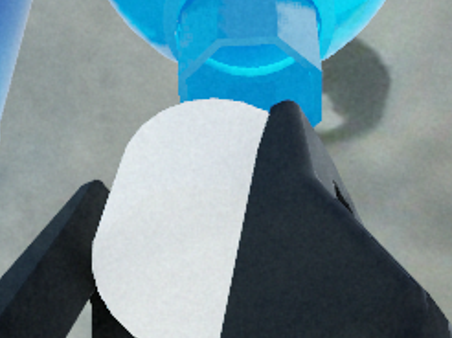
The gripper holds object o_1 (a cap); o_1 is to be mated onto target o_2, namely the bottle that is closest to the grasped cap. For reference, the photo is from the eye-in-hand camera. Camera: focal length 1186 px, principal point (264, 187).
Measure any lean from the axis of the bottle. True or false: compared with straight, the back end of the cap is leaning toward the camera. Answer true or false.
true

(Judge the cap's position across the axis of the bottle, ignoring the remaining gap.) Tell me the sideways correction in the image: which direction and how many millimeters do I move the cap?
Right, 5.3 mm

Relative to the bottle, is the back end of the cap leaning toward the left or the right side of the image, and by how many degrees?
Toward the left side, 5 degrees

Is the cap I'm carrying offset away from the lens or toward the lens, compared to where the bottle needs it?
It's offset away from the lens.

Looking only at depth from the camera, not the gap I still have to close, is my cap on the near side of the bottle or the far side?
It's on the far side.

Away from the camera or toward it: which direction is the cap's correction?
Toward the camera.
